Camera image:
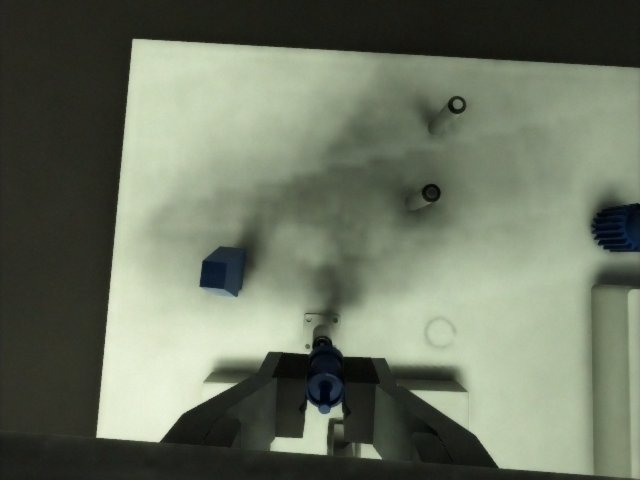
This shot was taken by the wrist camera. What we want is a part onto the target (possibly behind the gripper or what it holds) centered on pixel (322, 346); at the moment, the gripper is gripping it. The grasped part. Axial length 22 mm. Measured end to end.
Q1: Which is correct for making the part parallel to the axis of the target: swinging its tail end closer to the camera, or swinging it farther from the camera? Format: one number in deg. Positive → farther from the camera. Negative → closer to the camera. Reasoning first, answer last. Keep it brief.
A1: Leading end at (326, 361)
20 mm back along its center line: (324, 403)
If it were straight, that would be at (328, 392)
The difference has a component of 10.6 px farther from the camera
At about 3.35 px/mm, that's 10.6 / 3.35 = 3.2 mm
Its tail end leans asin(3.2 / 20) = 9° that way, so its leading end points closer to the camera
So: -9

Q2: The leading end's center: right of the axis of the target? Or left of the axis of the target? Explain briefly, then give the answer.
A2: Leading end at (326, 361), target at (322, 346)
Gap along the axis ≈ 2.1 mm
Pushed straight on, it lands at (325, 359)
Its miss has a component of 2.4 px right
Scale that way ≈ 2.48 px/mm
Offset = 2.4 / 2.48 = 1.0 mm
So: Right

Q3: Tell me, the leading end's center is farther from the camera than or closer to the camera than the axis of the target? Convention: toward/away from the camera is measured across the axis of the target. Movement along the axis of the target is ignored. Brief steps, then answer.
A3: Leading end at (326, 361), target at (322, 346)
Gap along the axis ≈ 2.1 mm
Pushed straight on, it lands at (325, 359)
Its miss has a component of 13.0 px farther from the camera
Scale that way ≈ 2.54 px/mm
Offset = 13.0 / 2.54 = 5.1 mm
So: Farther

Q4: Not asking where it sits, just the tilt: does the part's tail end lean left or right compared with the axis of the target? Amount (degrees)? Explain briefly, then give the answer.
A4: Leading end at (326, 361)
20 mm back along its center line: (324, 403)
If it were straight, that would be at (328, 392)
The difference has a component of 4.7 px left
At about 3.25 px/mm, that's 4.7 / 3.25 = 1.4 mm
Its tail end leans asin(1.4 / 20) = 4° that way, so its leading end points right
So: 4° left

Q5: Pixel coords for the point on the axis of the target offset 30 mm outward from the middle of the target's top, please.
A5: (325, 391)

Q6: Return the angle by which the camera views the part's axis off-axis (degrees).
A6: 34

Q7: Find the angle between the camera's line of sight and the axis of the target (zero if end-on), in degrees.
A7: 22

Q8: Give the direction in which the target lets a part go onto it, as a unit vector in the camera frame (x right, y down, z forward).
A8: [-0.02, 0.05, 1.00]

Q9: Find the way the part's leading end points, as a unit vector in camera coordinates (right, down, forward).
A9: [0.05, -0.11, 0.99]
